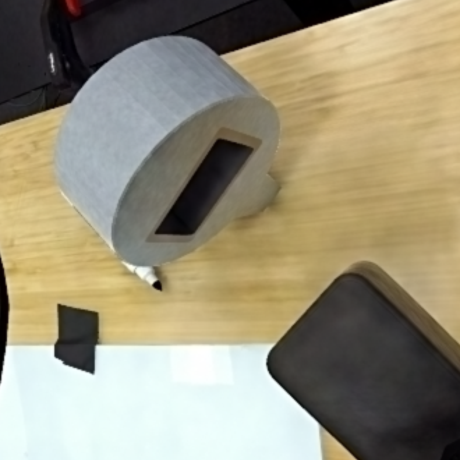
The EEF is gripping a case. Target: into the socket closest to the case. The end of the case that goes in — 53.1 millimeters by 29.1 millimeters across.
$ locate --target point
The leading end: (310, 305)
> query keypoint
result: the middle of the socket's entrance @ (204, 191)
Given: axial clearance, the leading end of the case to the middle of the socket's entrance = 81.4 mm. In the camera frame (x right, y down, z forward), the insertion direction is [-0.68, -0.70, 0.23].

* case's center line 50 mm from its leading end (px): (410, 402)
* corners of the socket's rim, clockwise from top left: (219, 135), (254, 148), (193, 234), (152, 235)
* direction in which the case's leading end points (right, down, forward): [-0.71, -0.69, 0.16]
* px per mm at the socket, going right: 2.0
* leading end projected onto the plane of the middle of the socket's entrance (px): (174, 168)
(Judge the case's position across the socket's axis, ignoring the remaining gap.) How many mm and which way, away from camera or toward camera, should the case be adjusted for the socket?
33.4 mm away from the camera.
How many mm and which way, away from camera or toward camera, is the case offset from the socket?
33.4 mm toward the camera.
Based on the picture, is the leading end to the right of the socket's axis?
no
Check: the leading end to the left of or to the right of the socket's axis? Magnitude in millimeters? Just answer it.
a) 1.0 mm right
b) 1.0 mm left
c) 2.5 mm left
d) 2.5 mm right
c
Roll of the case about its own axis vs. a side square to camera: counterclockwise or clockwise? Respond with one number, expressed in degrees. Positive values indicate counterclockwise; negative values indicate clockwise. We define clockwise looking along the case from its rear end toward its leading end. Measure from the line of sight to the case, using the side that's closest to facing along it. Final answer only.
+21
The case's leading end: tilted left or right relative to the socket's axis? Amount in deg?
left, 1 degree
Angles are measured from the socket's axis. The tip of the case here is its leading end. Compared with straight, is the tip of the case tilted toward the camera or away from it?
The tip is tilted 4° toward the camera.
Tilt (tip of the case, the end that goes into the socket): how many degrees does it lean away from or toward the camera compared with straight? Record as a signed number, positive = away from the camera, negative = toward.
-4°
